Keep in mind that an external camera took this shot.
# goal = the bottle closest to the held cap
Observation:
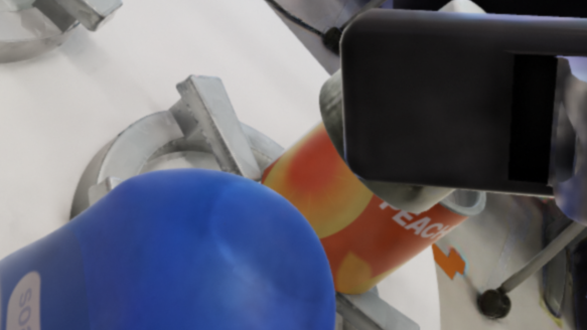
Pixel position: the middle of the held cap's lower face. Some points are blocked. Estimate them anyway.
(378, 143)
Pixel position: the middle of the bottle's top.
(297, 253)
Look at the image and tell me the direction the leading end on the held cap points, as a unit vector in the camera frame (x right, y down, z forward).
[-0.75, 0.59, 0.30]
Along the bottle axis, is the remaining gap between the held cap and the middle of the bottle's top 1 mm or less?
no
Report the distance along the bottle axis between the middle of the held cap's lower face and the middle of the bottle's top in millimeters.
23.2 mm
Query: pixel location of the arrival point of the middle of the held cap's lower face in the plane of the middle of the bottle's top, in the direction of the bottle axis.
(276, 223)
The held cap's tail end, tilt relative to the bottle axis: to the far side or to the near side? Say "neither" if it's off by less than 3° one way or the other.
neither
